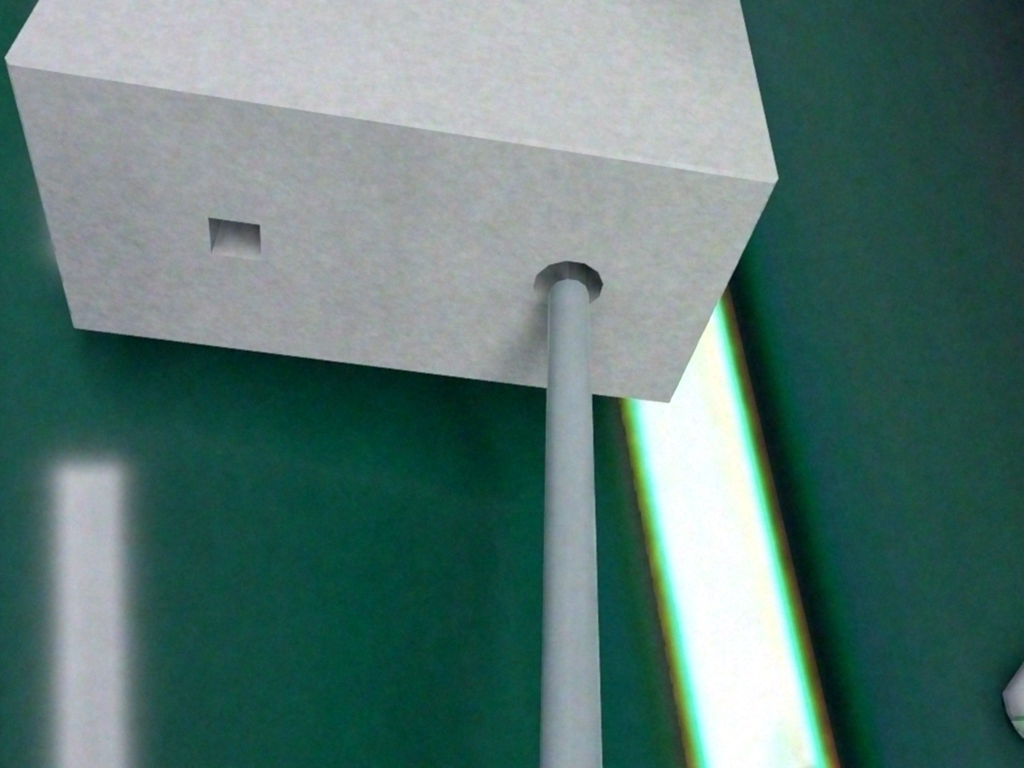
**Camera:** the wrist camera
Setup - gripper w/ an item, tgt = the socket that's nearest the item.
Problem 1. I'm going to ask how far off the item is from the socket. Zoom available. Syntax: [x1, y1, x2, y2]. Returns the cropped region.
[500, 190, 790, 480]
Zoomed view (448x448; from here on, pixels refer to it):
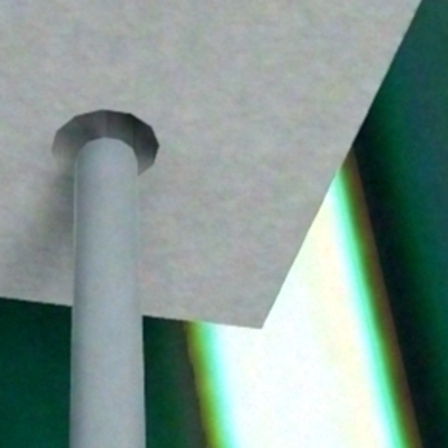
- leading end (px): (106, 162)
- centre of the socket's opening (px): (105, 148)
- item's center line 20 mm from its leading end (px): (106, 282)
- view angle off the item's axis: 38°
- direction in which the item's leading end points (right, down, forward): [0.04, -0.69, 0.73]
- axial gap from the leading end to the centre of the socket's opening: 2.1 mm
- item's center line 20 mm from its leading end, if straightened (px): (108, 300)
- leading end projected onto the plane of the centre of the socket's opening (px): (105, 148)
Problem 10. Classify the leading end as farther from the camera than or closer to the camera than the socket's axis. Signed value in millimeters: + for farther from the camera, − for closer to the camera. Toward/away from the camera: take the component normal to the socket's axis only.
0.1
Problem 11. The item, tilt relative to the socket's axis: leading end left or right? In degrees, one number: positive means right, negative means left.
0
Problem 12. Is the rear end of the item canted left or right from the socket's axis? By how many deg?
0°
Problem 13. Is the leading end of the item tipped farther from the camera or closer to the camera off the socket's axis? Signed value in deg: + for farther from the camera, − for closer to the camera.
8
